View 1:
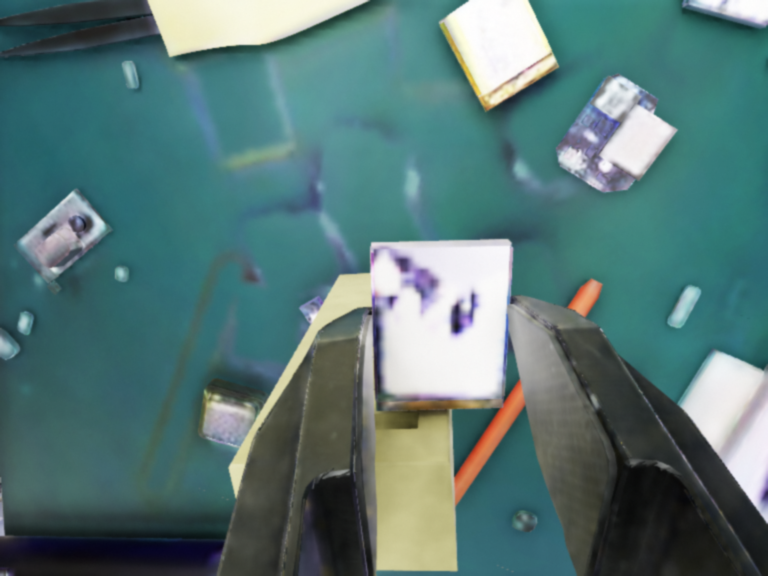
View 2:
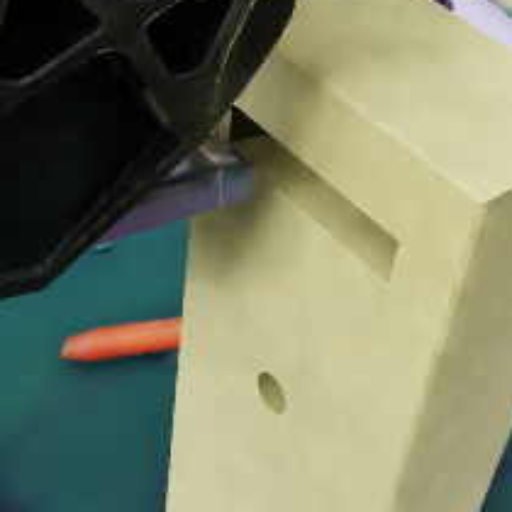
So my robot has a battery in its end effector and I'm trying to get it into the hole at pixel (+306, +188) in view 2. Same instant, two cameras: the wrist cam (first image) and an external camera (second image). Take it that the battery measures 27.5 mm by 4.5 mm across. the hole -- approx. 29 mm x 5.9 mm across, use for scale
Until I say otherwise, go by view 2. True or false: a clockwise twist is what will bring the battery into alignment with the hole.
True
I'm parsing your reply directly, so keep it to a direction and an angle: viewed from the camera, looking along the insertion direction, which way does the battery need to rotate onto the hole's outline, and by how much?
clockwise 7°
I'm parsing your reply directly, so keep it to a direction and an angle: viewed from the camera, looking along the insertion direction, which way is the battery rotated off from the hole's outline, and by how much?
counterclockwise 7°
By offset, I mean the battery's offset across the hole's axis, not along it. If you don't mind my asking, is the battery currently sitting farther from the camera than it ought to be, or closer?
farther
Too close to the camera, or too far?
Too far.
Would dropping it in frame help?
Yes
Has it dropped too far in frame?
No
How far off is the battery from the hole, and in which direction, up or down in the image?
10.2 mm up
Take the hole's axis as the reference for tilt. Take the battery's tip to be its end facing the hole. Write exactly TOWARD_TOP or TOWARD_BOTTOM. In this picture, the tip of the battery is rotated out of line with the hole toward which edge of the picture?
TOWARD_BOTTOM
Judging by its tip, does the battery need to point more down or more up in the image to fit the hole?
up
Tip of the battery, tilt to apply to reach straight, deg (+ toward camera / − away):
-4°
